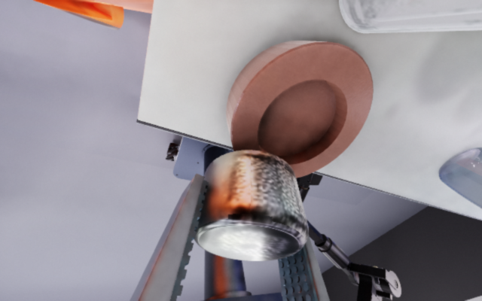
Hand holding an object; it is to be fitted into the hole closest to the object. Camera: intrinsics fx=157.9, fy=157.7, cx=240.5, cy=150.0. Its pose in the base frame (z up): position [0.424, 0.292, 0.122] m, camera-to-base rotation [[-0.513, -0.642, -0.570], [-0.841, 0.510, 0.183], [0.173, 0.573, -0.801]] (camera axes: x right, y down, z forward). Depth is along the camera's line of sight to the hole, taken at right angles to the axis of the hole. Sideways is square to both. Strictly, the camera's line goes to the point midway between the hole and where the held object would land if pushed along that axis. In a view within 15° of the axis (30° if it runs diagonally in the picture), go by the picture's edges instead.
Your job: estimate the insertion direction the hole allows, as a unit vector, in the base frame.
[0.00, 0.00, -1.00]
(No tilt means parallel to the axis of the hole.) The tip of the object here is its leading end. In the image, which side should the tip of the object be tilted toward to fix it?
Left
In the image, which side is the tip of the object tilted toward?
Right
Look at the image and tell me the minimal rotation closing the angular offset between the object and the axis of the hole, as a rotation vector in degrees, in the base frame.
[14, -2, 0]
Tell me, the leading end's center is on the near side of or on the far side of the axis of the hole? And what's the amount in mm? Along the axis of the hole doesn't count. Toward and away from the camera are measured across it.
Far side, 8.5 mm
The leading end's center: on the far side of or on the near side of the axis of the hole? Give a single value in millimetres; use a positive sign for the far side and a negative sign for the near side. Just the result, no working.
+8.5
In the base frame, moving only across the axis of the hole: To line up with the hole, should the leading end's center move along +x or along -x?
+x
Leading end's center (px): (249, 182)
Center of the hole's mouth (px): (302, 129)
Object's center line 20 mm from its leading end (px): (248, 208)
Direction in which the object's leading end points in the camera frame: [0.06, -0.66, 0.75]
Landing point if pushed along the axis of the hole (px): (245, 170)
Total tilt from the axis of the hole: 15 degrees
